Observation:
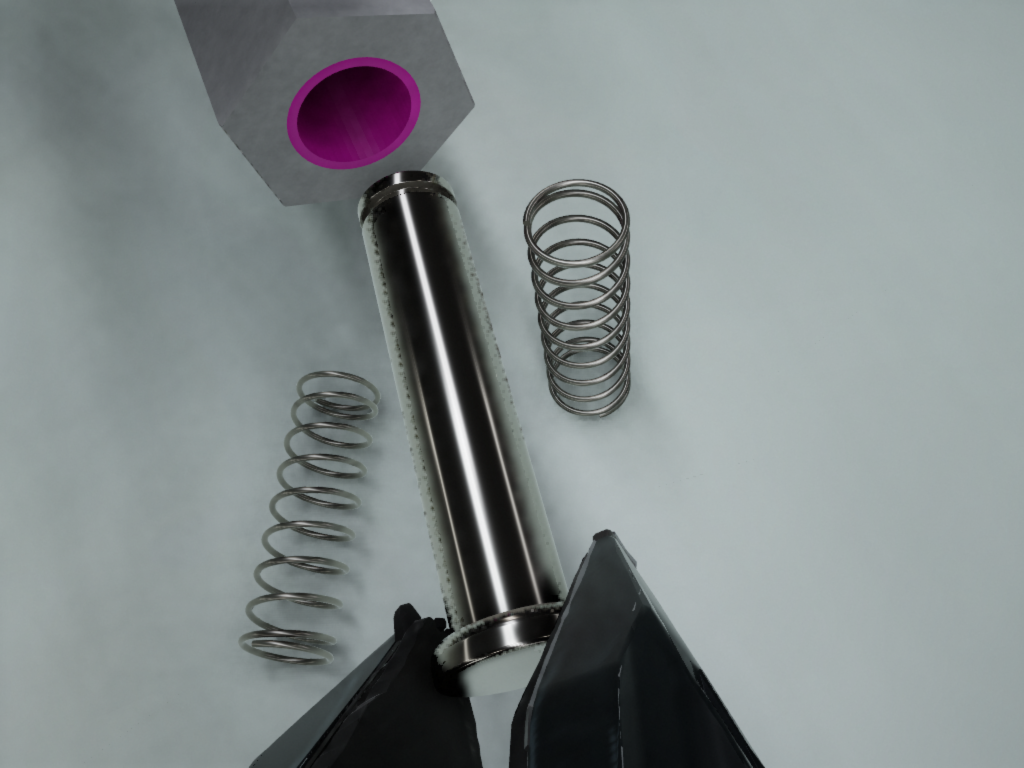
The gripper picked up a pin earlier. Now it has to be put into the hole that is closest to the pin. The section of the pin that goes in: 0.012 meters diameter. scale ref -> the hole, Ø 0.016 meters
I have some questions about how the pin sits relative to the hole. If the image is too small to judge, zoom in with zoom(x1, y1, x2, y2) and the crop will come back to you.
zoom(130, 0, 740, 610)
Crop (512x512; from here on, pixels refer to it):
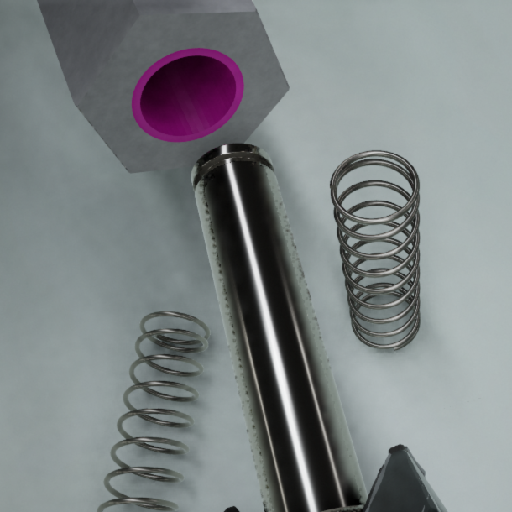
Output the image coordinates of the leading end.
(231, 169)
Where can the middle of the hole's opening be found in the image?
(189, 97)
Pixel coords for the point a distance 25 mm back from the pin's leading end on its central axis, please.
(267, 312)
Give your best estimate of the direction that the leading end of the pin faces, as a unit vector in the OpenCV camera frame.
[-0.24, -0.84, 0.48]
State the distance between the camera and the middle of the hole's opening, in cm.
13.6 cm
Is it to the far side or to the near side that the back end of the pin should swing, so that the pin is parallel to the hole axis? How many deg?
0°
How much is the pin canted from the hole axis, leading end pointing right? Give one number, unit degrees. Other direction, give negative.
9
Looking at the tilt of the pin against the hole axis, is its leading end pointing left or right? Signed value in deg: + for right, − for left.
9
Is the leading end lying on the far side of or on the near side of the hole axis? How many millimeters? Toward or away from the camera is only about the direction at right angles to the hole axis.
3 mm to the near side
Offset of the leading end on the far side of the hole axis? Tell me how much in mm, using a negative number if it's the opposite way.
-3
